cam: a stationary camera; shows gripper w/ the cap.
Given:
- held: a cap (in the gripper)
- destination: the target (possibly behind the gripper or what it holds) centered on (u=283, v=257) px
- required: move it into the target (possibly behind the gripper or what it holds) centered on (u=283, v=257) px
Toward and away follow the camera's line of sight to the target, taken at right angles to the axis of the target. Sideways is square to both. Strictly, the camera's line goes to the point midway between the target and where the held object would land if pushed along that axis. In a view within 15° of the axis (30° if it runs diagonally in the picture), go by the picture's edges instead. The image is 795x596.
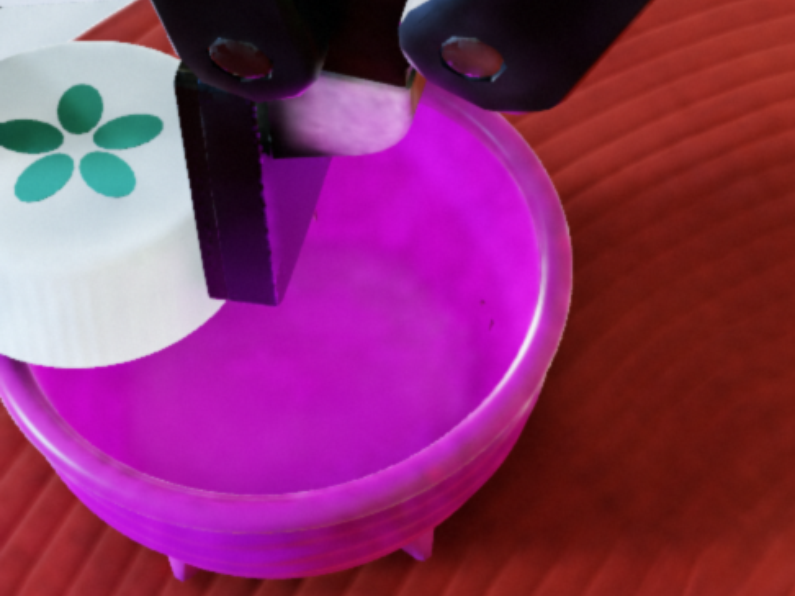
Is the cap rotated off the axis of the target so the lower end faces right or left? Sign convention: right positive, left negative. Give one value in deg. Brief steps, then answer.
Lower end at (97, 251)
10 mm back along its center line: (85, 186)
If it were straight, that would be at (81, 193)
The difference has a component of 4.8 px right
At about 11.08 px/mm, that's 4.8 / 11.08 = 0.4 mm
Its top leans asin(0.4 / 10) = 2° that way, so its lower end points left
Answer: -2
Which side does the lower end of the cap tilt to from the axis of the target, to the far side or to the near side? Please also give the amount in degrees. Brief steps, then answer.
Lower end at (97, 251)
10 mm back along its center line: (85, 186)
If it were straight, that would be at (81, 193)
The difference has a component of 6.0 px to the far side
At about 8.27 px/mm, that's 6.0 / 8.27 = 0.7 mm
Its top leans asin(0.7 / 10) = 4° that way, so its lower end points to the near side
Answer: 4° to the near side
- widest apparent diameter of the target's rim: 537 px
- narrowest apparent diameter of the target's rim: 431 px
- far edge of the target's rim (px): (237, 62)
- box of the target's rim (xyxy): [7, 58, 541, 491]
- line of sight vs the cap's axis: 39°
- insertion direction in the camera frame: [-0.14, 0.62, 0.77]
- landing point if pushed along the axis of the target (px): (101, 267)
